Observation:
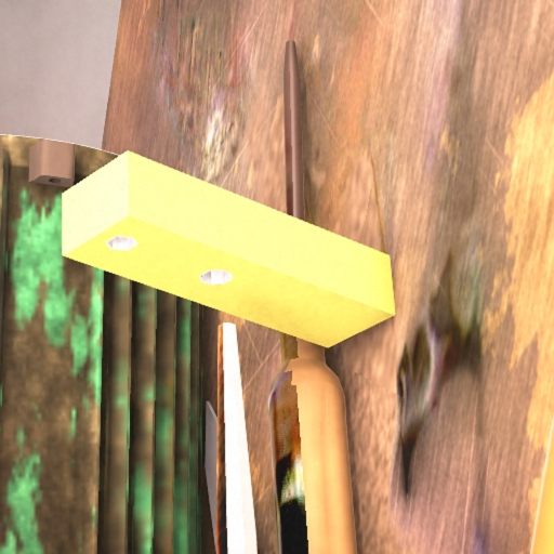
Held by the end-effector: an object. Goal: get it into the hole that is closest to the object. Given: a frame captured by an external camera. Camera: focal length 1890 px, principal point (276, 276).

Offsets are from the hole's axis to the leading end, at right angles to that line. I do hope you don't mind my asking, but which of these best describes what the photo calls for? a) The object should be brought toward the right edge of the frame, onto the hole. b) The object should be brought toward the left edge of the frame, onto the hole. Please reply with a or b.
b
